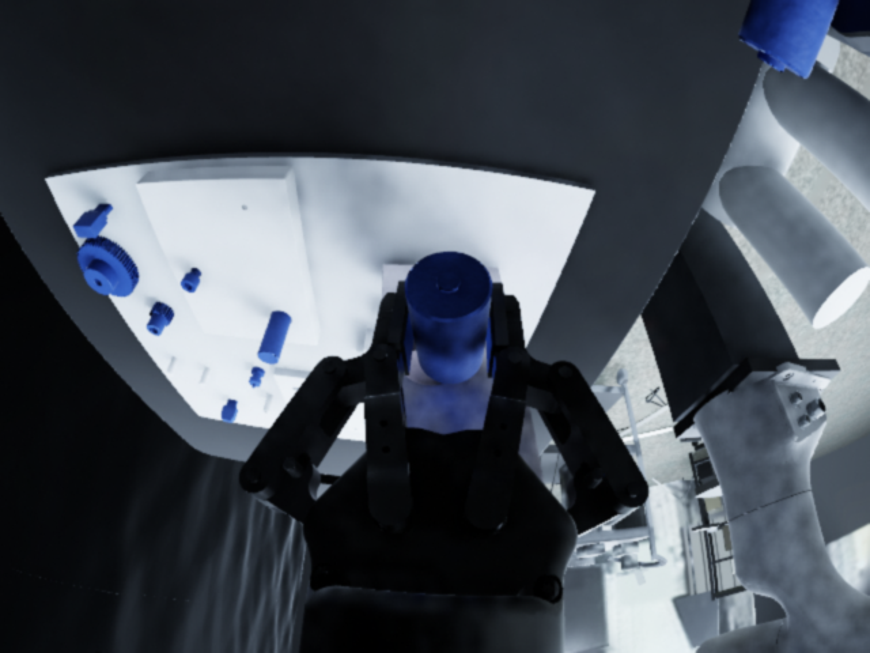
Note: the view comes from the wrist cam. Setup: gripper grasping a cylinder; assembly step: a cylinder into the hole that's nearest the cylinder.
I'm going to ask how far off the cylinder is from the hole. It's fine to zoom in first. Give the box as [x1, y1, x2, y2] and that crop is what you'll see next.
[320, 200, 560, 440]
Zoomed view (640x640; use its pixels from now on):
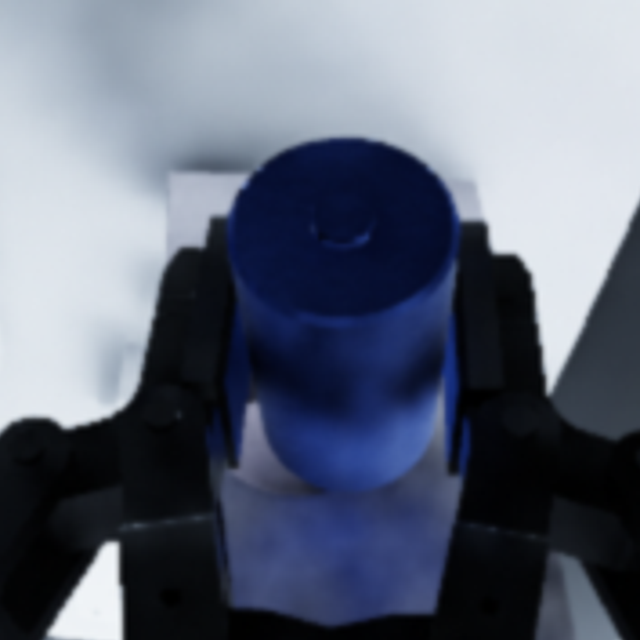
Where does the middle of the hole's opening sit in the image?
(293, 419)
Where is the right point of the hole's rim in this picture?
(379, 435)
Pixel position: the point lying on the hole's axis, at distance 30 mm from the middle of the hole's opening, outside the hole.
(308, 320)
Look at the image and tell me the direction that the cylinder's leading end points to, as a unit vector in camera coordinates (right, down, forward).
[0.05, 0.50, 0.87]
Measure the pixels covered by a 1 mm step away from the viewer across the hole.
4.3
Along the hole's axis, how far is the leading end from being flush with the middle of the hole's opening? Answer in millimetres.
5.5 mm
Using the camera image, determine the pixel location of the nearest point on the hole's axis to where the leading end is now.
(295, 403)
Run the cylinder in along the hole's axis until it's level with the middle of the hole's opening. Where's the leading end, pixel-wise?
(345, 428)
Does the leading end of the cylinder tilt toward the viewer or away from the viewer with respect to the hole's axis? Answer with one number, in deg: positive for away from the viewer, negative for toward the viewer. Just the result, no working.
10
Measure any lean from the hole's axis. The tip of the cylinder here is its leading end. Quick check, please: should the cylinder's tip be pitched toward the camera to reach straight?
Yes
